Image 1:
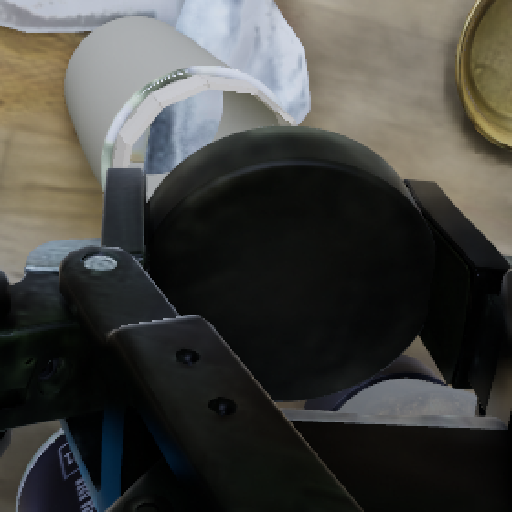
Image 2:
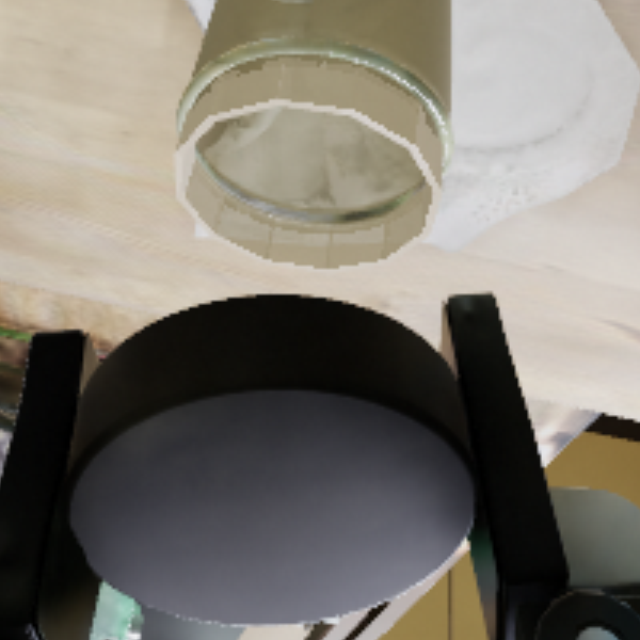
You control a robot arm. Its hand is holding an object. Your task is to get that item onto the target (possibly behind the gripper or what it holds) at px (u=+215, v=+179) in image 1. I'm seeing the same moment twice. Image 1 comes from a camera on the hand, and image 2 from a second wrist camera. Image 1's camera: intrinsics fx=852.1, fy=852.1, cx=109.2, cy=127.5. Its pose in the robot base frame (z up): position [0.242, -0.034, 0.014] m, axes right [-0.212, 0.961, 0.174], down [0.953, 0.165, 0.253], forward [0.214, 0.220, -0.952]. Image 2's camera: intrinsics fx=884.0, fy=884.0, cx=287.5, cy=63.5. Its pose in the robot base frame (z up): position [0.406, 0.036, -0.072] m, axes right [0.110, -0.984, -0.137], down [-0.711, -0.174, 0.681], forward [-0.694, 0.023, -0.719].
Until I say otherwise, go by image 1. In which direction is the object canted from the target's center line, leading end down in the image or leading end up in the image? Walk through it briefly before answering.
Leading end at [275, 247]
10 mm back along its center line: [284, 280]
If it were straight, that would be at [296, 270]
The difference has a component of 10.3 px down in the image
At about 5.38 px/mm, that's 10.3 / 5.38 = 1.9 mm
Its back end leans asin(1.9 / 10) = 11° that way, so its leading end points up in the image
Answer: Up
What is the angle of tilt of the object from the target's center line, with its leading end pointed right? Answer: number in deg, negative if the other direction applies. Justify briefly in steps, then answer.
Leading end at [275, 247]
10 mm back along its center line: [284, 280]
If it were straight, that would be at [296, 270]
The difference has a component of 10.3 px left
At about 5.55 px/mm, that's 10.3 / 5.55 = 1.9 mm
Its back end leans asin(1.9 / 10) = 11° that way, so its leading end points right
Answer: 11
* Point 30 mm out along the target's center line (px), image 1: [260, 227]
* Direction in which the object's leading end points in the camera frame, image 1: [0.02, -0.44, 0.90]
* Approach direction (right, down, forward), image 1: [-0.17, -0.25, 0.95]
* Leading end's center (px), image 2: [271, 426]
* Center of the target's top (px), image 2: [304, 194]
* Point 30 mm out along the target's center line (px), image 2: [278, 362]
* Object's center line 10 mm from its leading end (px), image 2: [272, 496]
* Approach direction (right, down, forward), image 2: [0.14, -0.68, 0.72]
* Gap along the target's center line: 39.3 mm
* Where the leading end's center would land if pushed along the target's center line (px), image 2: [307, 193]
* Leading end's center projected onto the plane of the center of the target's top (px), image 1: [213, 180]
